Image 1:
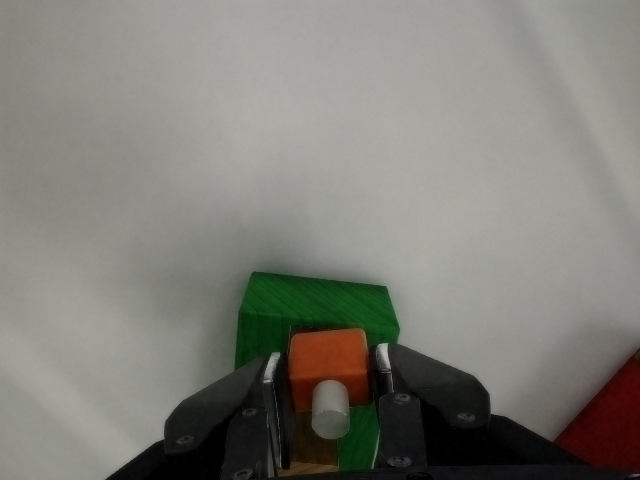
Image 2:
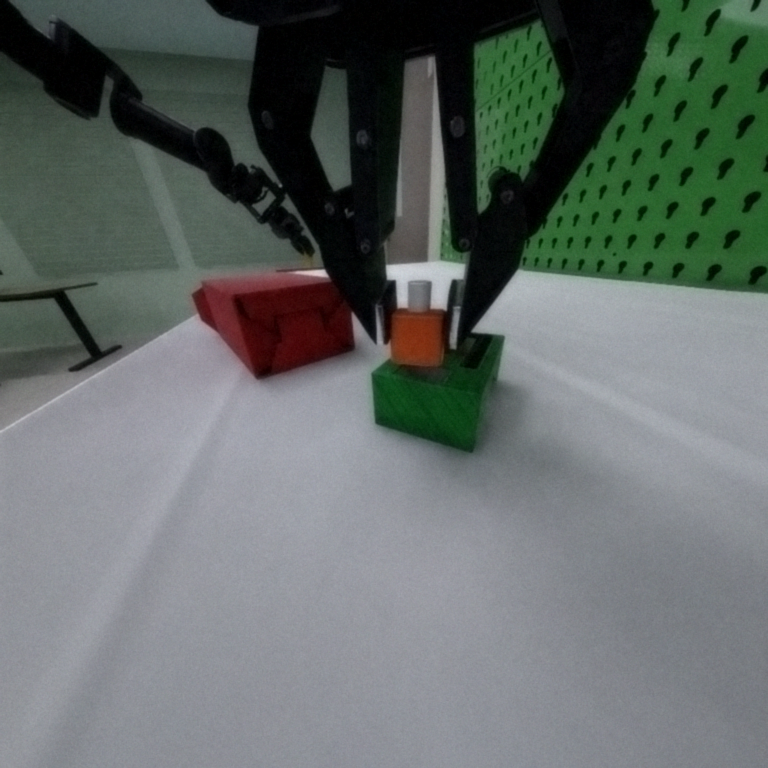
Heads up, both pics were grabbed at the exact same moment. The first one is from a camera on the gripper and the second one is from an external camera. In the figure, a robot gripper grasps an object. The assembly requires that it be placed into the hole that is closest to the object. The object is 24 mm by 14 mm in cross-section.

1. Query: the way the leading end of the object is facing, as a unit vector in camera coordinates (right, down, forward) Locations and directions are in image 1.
[0.01, -0.35, 0.94]

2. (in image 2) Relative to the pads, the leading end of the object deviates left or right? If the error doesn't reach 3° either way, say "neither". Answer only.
neither

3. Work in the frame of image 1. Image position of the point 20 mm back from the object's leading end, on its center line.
(330,384)

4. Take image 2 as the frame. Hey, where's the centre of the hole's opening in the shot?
(423,371)

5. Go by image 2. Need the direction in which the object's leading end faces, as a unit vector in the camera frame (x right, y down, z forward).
[0.03, 0.88, 0.47]

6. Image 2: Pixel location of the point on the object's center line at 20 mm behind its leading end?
(418,319)

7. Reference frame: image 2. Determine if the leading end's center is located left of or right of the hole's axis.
left

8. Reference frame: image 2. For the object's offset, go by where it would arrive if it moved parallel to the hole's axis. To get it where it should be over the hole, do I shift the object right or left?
right

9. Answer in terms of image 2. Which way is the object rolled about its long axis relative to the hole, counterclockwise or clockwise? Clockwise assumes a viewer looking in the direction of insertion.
counterclockwise

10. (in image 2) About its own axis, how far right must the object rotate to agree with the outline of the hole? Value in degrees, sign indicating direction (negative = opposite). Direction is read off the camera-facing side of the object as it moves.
-14

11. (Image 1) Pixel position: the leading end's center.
(329,345)

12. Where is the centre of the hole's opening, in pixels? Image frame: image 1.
(324,350)

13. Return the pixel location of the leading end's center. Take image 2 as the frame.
(417,360)

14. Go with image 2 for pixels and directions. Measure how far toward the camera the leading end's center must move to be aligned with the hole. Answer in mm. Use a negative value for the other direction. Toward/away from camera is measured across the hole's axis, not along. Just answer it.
-6.7

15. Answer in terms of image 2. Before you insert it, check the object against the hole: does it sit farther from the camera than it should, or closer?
Closer

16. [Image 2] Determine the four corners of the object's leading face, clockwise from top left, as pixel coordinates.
(396,354), (442,357), (440,368), (390,364)

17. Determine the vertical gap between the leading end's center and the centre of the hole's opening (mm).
8.8

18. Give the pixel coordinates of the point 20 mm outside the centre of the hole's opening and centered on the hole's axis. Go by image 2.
(424,334)

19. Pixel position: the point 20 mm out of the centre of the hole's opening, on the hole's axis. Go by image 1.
(325,385)

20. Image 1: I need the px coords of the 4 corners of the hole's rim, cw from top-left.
(289,325), (365,333), (358,373), (285,365)

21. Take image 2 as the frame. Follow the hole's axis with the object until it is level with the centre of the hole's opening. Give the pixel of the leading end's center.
(416,376)

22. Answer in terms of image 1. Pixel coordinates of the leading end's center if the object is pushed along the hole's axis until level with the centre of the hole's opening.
(329,331)
